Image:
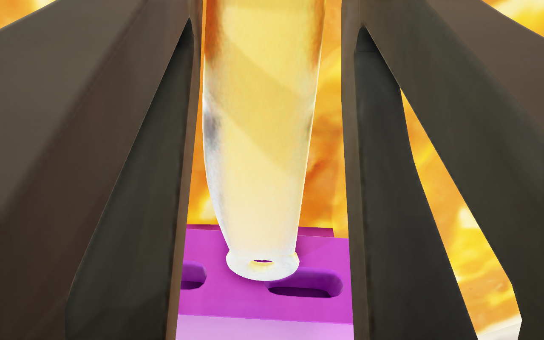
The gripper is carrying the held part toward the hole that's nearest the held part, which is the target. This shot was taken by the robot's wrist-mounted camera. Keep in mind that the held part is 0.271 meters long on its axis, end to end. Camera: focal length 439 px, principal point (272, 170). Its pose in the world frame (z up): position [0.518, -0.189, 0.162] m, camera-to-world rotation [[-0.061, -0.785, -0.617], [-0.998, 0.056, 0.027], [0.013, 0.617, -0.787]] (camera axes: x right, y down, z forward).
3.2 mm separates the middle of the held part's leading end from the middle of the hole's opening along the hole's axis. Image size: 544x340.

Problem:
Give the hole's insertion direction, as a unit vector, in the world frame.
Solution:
[-0.93, 0.09, -0.36]

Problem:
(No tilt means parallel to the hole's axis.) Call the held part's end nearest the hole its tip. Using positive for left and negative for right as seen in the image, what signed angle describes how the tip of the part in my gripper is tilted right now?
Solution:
-2°

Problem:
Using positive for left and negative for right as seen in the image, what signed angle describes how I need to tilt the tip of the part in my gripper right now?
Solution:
2°

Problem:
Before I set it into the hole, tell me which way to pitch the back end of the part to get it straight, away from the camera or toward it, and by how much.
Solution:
Toward the camera by 8°

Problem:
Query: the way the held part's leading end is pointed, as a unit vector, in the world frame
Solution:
[-0.97, 0.08, -0.22]

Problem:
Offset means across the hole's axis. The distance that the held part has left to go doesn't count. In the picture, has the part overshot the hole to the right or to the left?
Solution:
It has overshot to the left.

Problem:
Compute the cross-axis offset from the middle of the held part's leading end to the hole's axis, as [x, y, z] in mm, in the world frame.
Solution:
[-1.5, -13.7, 0.4]
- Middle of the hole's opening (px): (304, 281)
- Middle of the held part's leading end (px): (262, 276)
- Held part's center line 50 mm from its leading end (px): (264, 181)
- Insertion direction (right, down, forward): [-0.04, 0.51, 0.86]
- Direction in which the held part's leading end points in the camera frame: [-0.02, 0.63, 0.77]
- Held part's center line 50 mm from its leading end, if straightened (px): (266, 208)
